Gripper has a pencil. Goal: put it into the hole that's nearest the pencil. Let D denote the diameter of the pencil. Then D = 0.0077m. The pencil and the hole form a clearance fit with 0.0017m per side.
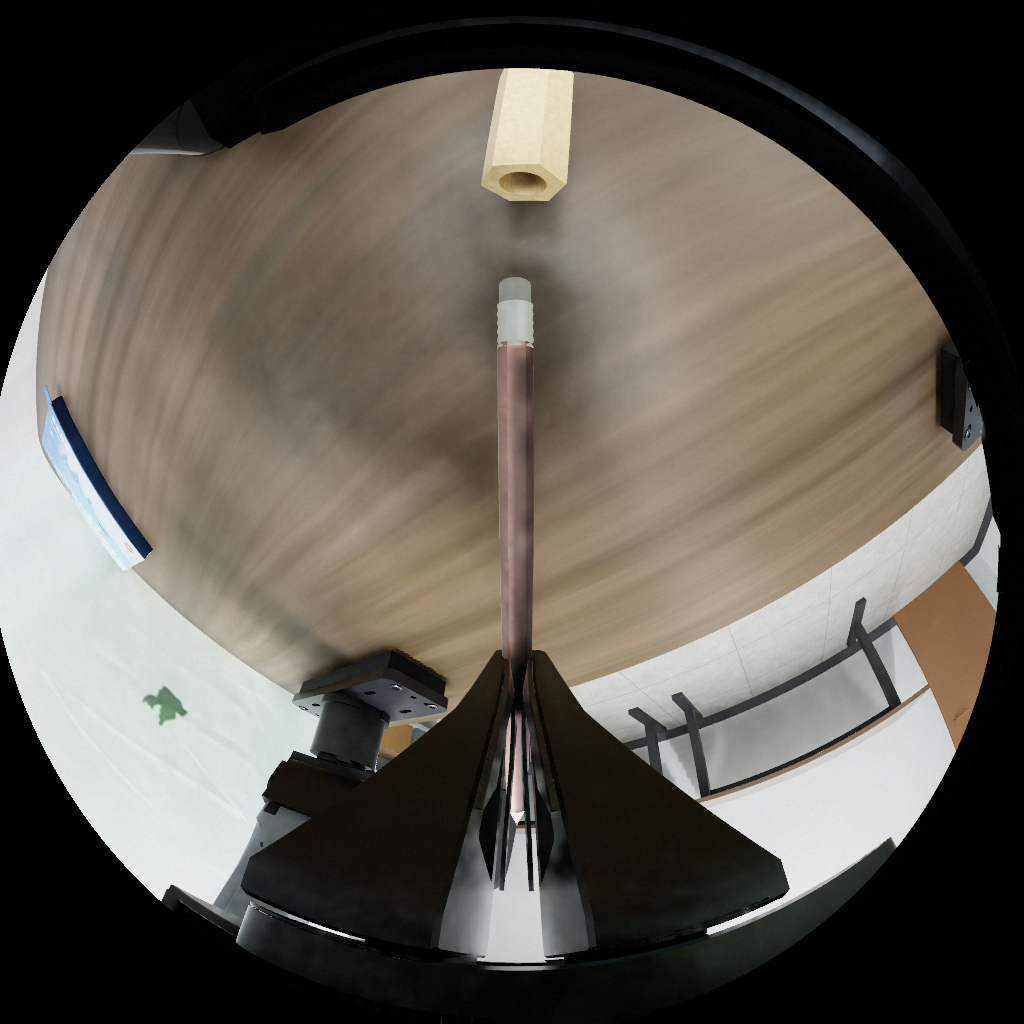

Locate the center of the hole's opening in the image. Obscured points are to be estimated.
(522, 183)
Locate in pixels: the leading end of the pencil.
(514, 281)
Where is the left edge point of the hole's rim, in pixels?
(498, 182)
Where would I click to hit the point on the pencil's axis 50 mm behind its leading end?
(516, 505)
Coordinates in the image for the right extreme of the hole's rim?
(546, 186)
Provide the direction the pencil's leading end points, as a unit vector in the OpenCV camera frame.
[-0.01, -0.97, -0.23]
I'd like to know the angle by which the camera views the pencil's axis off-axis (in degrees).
66.7°
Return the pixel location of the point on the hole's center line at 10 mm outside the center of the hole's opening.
(519, 217)
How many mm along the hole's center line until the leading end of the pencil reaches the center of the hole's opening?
26.9 mm
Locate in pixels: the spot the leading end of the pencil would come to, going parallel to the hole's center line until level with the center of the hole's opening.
(525, 183)
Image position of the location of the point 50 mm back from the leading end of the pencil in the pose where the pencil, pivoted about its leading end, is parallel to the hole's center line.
(495, 499)
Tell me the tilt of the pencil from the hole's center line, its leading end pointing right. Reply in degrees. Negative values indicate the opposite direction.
-5.4
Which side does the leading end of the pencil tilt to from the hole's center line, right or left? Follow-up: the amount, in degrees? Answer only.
left, 5.4°
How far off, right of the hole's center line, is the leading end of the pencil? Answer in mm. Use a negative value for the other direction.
0.6
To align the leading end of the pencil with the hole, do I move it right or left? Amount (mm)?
left, 0.6 mm
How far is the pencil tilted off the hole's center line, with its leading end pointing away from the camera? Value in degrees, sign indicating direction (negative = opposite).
5.5
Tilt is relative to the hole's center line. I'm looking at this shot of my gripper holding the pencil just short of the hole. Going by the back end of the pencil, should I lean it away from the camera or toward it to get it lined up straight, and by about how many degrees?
Away from the camera, 5.5°
